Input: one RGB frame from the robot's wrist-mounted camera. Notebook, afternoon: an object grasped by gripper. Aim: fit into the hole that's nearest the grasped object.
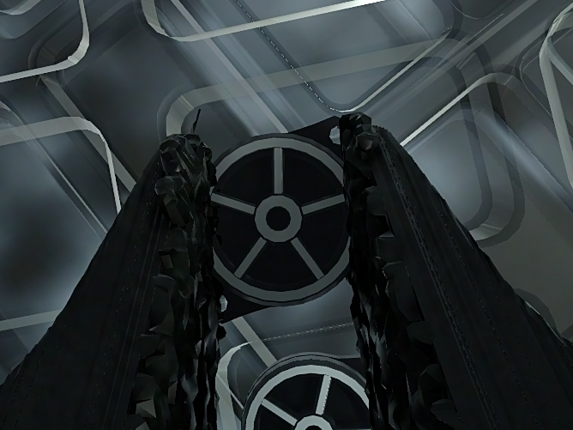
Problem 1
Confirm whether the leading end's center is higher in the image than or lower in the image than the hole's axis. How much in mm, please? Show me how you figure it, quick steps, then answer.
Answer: Leading end at (279, 219), hole at (335, 161)
Gap along the axis ≈ 13.3 mm
Pushed straight in, it lands at (280, 219)
Its miss has a component of 57.8 px down in the image
Scale that way ≈ 7.88 px/mm
Offset = 57.8 / 7.88 = 7.3 mm
So: Lower, 7.3 mm
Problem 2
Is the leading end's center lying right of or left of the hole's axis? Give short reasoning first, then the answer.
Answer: Leading end at (279, 219), hole at (335, 161)
Gap along the axis ≈ 13.3 mm
Pushed straight in, it lands at (280, 219)
Its miss has a component of 56.0 px left
Scale that way ≈ 7.92 px/mm
Offset = 56.0 / 7.92 = 7.1 mm
So: Left
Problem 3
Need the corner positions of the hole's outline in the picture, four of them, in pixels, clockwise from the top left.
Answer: (155, 94), (476, 26), (527, 233), (194, 296)
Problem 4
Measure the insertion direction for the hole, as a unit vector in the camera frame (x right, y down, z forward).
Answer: [0.12, 0.12, 0.99]
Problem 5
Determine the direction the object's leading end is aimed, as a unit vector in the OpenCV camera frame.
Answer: [0.12, 0.13, 0.98]
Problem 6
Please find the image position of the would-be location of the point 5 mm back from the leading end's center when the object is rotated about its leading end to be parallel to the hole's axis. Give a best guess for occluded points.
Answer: (278, 219)
